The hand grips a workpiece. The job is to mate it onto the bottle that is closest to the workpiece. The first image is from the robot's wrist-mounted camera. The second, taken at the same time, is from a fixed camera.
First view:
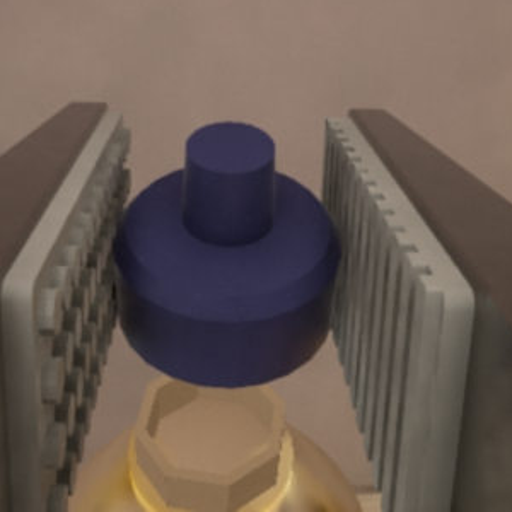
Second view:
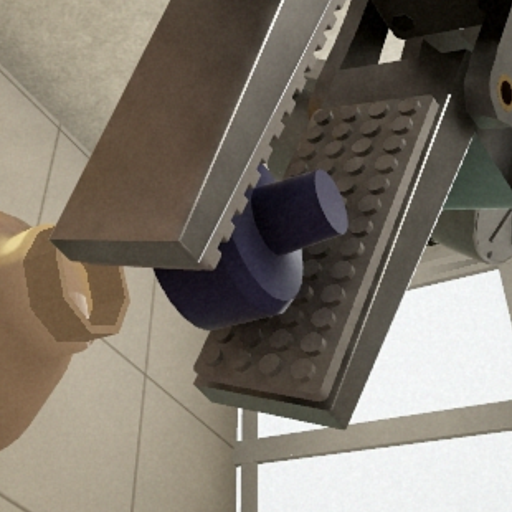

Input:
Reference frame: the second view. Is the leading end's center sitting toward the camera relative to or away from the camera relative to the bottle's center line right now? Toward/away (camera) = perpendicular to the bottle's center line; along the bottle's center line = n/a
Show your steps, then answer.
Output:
The second view: leading end at x=190, y=246, bottle at x=94, y=276
The first view: leading end at x=225, y=301, bottle at x=211, y=417
Let g be the gap along the axis, d the offset away from the second view's camera, and s the offset downward in the second view
s ≈ 0.0 mm
In the second view it looks 14.9 mm out along the axis: 0.83 g + 0.56 d = 14.9
In the first view it looks 12.9 mm out along the axis: 0.59 g - 0.59 d + 0.55 s = 12.9
Solving: g = 19.5 mm, d = -2.3 mm
Answer: toward
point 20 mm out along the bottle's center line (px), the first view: x=211, y=309
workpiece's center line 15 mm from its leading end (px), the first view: x=228, y=201
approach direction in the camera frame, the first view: [-0.02, 0.79, 0.62]
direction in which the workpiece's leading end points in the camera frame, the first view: [-0.03, 0.79, 0.61]
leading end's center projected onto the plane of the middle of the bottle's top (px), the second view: x=86, y=278
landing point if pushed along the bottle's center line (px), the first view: x=223, y=406
